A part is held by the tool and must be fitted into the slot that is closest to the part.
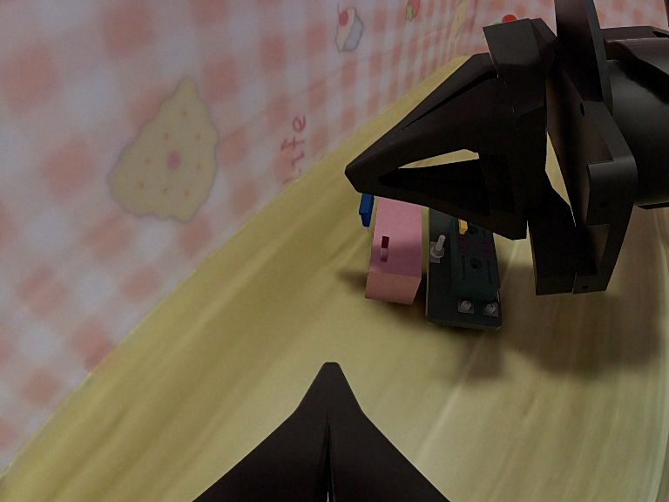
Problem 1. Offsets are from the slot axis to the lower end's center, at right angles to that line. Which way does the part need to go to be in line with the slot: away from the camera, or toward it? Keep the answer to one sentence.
It needs to go away from the camera.
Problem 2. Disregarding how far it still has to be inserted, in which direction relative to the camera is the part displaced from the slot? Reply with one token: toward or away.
toward
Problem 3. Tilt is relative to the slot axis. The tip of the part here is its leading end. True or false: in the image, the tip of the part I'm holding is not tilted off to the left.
True
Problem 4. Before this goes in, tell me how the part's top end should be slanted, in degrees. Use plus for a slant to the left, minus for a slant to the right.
-10°
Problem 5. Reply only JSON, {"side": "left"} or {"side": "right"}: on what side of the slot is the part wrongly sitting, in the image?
{"side": "left"}
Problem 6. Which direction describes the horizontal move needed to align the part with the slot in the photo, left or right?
Right
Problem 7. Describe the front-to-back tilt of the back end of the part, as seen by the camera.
Leaning toward the camera
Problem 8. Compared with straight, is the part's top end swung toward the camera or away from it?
The top end is swung toward the camera.
